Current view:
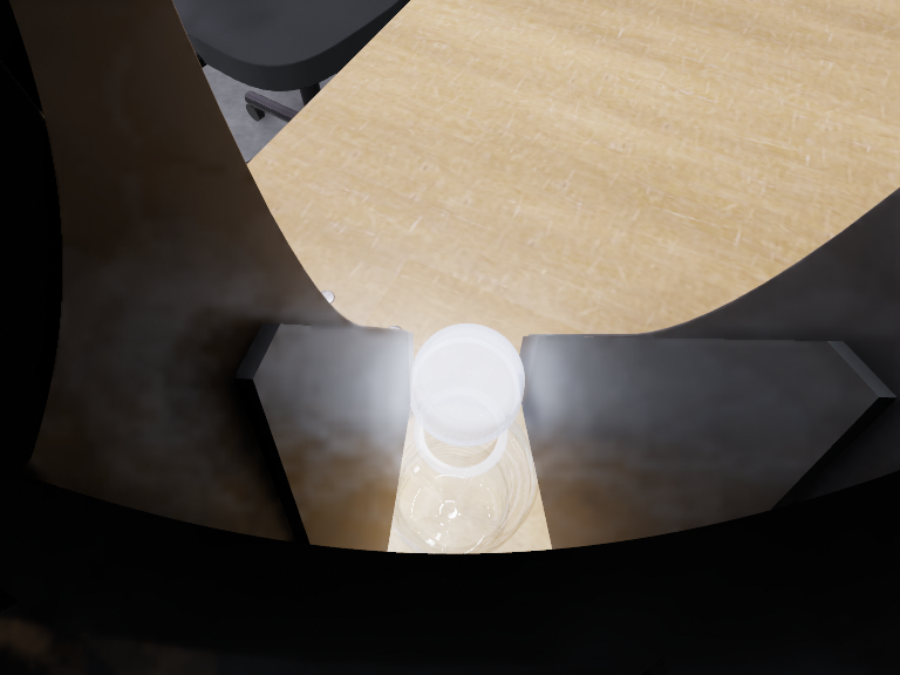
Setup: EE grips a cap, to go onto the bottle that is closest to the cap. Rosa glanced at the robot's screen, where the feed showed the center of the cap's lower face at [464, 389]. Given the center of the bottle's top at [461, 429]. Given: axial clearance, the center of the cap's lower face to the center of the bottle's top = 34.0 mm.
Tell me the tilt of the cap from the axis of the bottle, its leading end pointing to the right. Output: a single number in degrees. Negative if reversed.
-2
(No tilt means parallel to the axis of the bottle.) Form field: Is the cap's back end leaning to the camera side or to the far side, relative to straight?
The back end leans 7° to the camera side.
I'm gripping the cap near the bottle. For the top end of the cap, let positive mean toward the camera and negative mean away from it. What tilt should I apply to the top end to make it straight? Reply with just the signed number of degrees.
-7
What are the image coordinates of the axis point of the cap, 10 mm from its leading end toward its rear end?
[467, 378]
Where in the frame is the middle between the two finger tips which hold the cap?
[461, 348]
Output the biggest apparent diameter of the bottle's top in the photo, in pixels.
96 px
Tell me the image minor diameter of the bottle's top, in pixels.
92 px
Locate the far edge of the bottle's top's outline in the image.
[467, 385]
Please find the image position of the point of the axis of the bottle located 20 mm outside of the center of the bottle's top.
[464, 407]
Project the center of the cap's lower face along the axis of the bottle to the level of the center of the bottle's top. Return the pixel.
[459, 430]
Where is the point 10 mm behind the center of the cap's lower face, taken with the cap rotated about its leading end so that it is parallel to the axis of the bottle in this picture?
[467, 373]
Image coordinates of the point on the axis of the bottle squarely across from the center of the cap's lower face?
[466, 388]
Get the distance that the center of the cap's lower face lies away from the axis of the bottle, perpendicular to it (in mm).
1 mm
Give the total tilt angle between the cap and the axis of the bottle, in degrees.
7°
